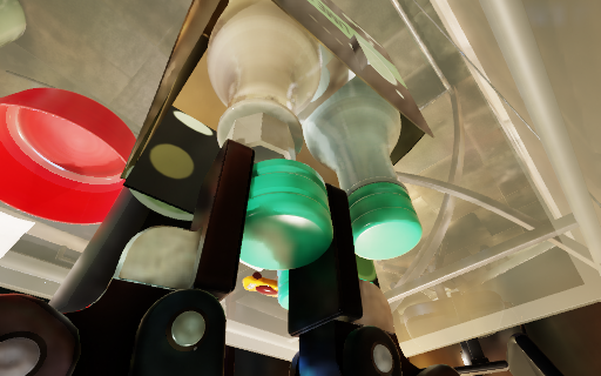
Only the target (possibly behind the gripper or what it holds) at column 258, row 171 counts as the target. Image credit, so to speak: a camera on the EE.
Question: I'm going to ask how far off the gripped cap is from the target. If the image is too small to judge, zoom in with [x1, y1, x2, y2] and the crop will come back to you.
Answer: [190, 70, 420, 300]
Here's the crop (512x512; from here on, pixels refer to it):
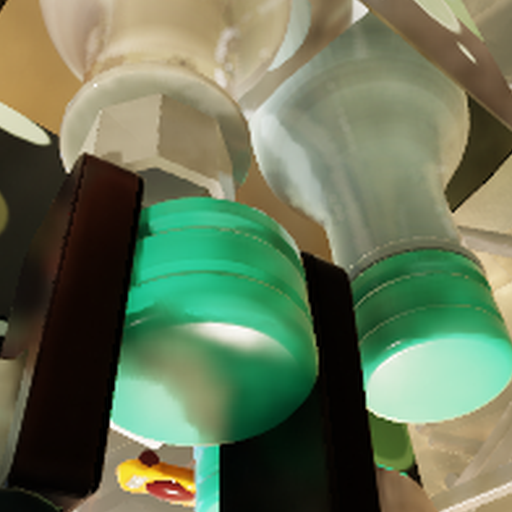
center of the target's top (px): x=152, y=225
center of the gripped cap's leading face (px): x=199, y=276
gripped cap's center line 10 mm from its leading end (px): x=200, y=340
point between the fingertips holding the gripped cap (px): x=192, y=256
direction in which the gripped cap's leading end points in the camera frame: [-0.06, -0.70, 0.72]
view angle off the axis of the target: 42 deg
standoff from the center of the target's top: 4 mm
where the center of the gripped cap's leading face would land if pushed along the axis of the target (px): x=199, y=255
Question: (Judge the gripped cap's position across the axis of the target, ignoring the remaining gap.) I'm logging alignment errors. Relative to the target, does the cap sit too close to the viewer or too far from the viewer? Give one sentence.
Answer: It sits too far from the viewer.
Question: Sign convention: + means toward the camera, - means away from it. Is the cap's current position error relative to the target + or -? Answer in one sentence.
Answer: The error is -.
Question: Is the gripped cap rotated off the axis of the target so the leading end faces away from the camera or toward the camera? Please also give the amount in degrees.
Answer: away, 1 deg
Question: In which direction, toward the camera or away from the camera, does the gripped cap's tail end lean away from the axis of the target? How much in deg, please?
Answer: toward, 1 deg
